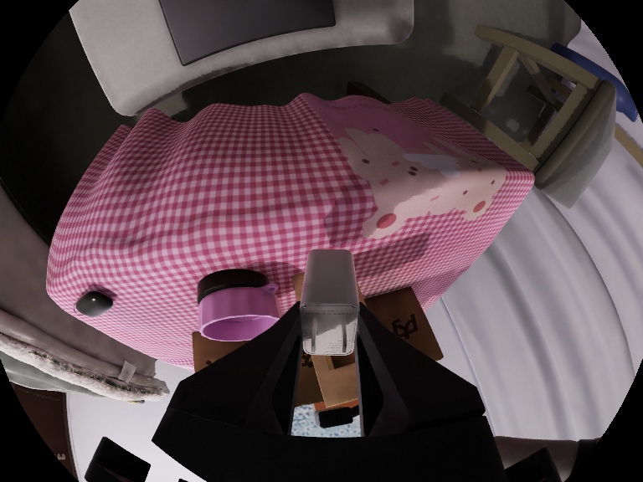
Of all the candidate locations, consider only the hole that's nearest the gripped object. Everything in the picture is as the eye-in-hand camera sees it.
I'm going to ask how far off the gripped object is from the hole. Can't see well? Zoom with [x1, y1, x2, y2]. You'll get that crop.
[260, 240, 400, 380]
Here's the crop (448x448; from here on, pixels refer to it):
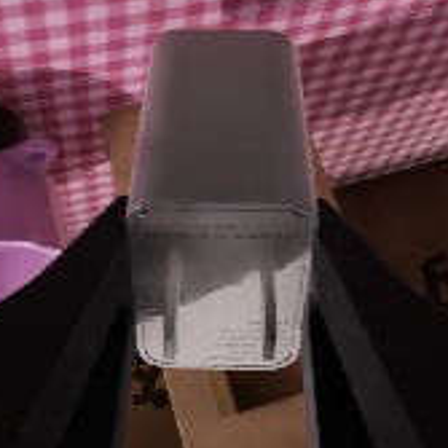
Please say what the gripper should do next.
Tilt the gripped object's rear end 11.2° left and 27.4° down in the image, pivoting on its leading end. Twist it 14.6° counterclockwise, as seen from its rear end. Shift the gripped object 0.2 cm right. Then slide it straight in.
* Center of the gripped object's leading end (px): (219, 271)
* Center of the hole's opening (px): (253, 300)
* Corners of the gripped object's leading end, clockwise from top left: (165, 189), (276, 191), (287, 369), (148, 367)
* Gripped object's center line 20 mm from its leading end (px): (221, 196)
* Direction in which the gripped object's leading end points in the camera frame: [0.00, 0.87, 0.50]
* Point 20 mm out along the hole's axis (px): (238, 284)
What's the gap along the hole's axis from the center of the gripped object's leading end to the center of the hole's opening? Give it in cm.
Can't tell exactly from nearly end-on: probably 2.2 to 4 cm. A side view would settle it.
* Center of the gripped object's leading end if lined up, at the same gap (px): (228, 273)
